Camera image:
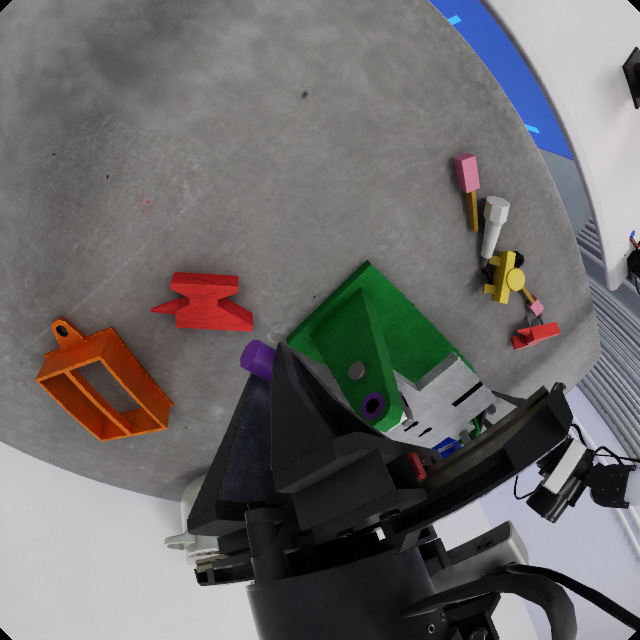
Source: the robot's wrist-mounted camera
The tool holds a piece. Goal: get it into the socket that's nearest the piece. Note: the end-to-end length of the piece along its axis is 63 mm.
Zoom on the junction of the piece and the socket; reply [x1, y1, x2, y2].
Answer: [310, 370, 410, 470]
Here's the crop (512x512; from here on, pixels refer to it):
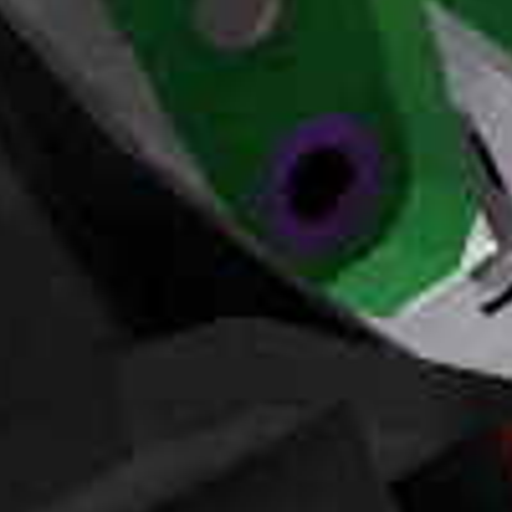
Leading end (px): (154, 162)
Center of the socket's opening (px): (319, 183)
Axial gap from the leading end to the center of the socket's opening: 0.0296 m
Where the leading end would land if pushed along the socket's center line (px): (316, 230)
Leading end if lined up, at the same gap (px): (160, 110)
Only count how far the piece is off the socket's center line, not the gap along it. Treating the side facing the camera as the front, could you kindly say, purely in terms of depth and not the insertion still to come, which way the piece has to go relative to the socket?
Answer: Toward the back
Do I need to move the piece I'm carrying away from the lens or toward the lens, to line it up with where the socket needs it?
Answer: I need to move it away from the lens.
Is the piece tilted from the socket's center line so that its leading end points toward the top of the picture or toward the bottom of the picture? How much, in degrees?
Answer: Hard to tell from this view: somewhere between 23 deg up and 6 deg down. A closer look or another angle would help.
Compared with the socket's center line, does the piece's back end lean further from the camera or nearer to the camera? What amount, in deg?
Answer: Can't tell exactly from this view: somewhere between 10 deg nearer and 19 deg further. I'd look again from closer, or from another side.
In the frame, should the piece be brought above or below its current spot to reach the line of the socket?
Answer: Above
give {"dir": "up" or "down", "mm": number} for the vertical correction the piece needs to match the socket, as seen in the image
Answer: {"dir": "up", "mm": 5.5}
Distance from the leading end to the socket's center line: 0.0061 m
